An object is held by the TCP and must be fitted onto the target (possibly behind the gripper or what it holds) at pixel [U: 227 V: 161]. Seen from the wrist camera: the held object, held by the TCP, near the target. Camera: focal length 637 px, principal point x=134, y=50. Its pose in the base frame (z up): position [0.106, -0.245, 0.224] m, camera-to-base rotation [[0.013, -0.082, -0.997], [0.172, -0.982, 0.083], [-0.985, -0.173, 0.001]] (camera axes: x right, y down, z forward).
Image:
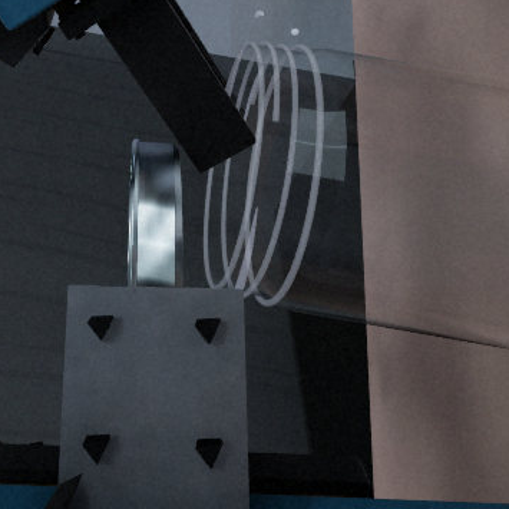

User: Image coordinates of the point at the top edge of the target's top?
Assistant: x=243, y=43
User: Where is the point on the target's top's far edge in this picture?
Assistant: x=209, y=167
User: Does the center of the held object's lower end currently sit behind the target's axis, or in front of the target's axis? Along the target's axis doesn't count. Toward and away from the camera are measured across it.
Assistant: behind
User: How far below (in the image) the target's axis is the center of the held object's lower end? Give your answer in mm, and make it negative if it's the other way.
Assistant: 35.6
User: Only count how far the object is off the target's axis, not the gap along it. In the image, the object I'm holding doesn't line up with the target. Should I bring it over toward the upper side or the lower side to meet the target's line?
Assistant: upper
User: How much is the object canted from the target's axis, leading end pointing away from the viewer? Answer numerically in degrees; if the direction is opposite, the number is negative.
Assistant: -4
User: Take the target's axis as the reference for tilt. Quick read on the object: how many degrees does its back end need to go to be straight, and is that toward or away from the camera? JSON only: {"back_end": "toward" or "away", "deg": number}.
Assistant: {"back_end": "toward", "deg": 4}
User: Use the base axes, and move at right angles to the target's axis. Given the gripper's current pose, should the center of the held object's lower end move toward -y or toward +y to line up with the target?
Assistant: +y
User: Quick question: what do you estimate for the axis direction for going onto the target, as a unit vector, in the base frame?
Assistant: [0.00, 0.00, -1.00]
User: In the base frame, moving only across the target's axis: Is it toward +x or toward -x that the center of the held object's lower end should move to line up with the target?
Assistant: +x
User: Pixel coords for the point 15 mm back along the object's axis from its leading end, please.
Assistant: x=132, y=264
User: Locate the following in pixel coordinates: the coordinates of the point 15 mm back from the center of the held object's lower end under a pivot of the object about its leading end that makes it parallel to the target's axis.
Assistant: x=133, y=258
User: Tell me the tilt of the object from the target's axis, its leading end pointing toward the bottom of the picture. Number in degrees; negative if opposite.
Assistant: -9
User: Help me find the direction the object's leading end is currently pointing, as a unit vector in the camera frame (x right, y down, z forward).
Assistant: [1.00, 0.01, -0.03]
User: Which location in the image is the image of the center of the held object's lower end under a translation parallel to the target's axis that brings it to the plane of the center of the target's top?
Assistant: x=203, y=270
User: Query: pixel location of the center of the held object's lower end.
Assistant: x=177, y=265
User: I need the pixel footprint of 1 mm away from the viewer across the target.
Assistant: 0.6
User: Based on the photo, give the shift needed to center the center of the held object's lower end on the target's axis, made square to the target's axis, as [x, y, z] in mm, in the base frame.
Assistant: [14.4, 38.2, 0.0]
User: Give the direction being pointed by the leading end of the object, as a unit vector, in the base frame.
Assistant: [0.04, 0.16, -0.99]
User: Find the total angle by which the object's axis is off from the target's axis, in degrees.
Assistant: 9°
